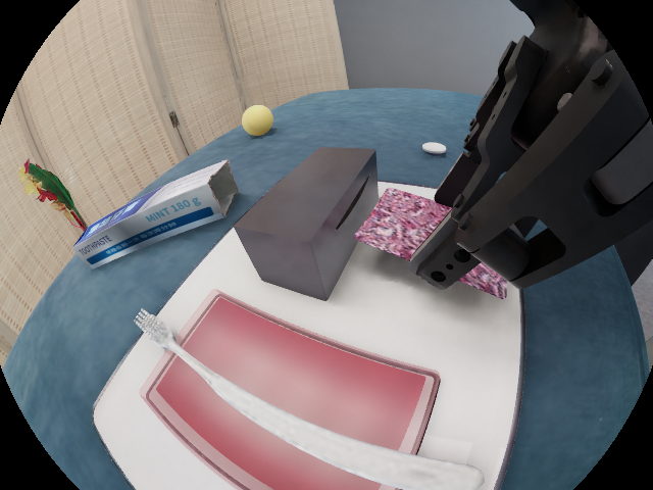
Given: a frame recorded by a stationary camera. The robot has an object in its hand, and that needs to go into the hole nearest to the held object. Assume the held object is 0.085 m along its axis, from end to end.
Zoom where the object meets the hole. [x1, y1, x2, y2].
[290, 120, 470, 300]
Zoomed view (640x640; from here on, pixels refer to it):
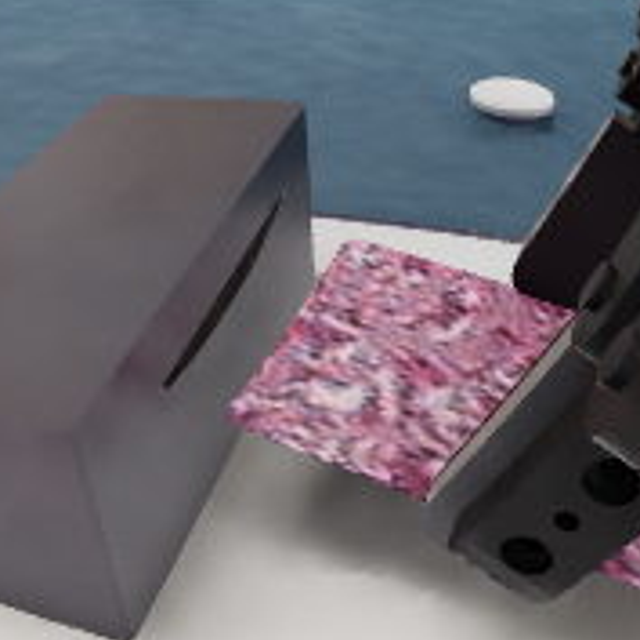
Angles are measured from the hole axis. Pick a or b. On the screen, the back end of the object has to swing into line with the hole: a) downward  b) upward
b
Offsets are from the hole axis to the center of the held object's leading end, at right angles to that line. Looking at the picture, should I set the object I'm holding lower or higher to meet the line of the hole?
higher
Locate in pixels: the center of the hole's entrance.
(233, 286)
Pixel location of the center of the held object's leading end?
(291, 319)
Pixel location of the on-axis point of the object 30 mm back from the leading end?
(465, 379)
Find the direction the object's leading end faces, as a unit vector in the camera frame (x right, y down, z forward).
[-0.86, -0.34, 0.37]
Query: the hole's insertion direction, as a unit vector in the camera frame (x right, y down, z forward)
[-0.89, -0.18, 0.41]
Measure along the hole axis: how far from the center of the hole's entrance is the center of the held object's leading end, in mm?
9.9 mm
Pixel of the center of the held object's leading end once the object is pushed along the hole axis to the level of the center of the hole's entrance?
(235, 311)
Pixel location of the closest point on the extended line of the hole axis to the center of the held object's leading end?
(290, 293)
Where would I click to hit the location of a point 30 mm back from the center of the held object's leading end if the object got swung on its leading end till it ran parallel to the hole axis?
(472, 348)
